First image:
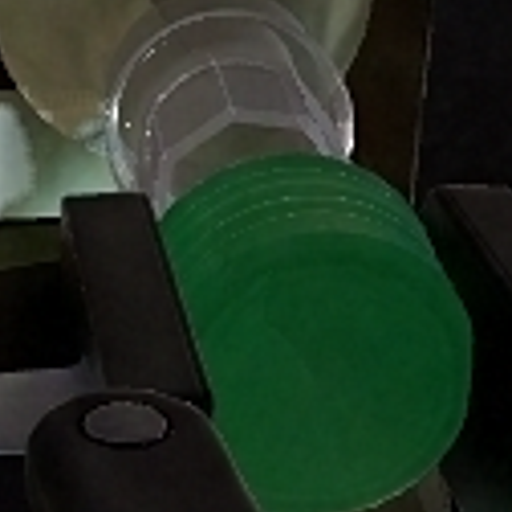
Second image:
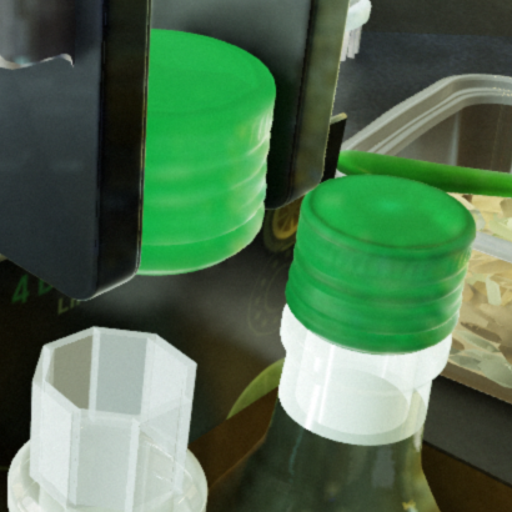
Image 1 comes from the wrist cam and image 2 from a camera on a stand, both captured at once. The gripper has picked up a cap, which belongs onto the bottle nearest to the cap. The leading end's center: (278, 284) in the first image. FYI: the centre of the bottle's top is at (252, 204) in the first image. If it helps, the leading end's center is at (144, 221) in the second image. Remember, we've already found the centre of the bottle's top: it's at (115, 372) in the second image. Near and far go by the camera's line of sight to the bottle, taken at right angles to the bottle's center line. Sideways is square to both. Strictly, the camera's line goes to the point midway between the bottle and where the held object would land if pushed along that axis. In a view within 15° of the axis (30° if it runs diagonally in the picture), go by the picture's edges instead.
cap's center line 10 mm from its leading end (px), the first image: (300, 339)
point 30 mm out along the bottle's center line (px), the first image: (303, 356)
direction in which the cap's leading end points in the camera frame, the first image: [-0.01, -0.38, 0.92]
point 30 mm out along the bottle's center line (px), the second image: (132, 142)
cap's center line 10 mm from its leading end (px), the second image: (150, 139)
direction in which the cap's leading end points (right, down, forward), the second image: [-0.02, 0.83, 0.56]
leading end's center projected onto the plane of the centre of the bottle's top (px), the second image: (132, 377)
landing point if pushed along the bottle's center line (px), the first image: (245, 184)
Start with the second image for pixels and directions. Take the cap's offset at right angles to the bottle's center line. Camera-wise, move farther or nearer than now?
Farther
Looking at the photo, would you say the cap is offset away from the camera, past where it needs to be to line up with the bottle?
No
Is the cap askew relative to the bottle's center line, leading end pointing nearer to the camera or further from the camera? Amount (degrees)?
1° further
